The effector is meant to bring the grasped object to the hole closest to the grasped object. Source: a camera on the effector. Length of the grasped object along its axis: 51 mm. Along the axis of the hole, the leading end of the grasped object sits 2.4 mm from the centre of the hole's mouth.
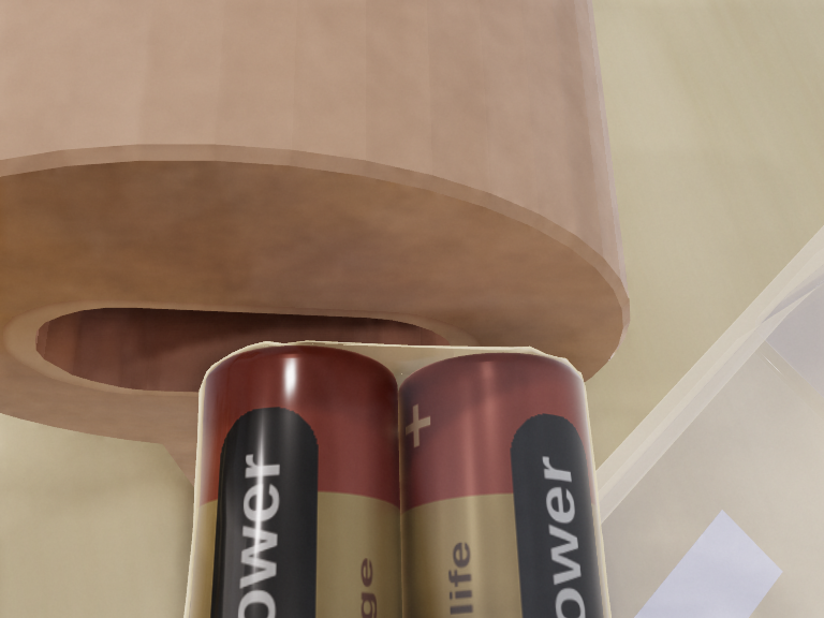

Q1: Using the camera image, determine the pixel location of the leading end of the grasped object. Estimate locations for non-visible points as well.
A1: (399, 363)
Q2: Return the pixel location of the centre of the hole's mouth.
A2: (252, 357)
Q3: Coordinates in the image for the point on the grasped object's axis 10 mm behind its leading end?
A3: (402, 495)
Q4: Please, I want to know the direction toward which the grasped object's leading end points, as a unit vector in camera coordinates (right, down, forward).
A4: [-0.03, -0.91, 0.41]
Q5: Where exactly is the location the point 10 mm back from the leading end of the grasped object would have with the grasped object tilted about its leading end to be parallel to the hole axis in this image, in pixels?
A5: (401, 496)
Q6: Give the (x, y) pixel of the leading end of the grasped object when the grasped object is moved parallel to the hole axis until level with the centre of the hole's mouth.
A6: (398, 333)
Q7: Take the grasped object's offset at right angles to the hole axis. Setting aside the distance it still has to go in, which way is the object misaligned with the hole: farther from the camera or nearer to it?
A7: Nearer
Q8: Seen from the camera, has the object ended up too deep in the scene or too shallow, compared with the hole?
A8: Too shallow
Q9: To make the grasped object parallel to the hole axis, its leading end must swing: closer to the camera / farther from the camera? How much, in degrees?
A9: 1.2 degrees closer
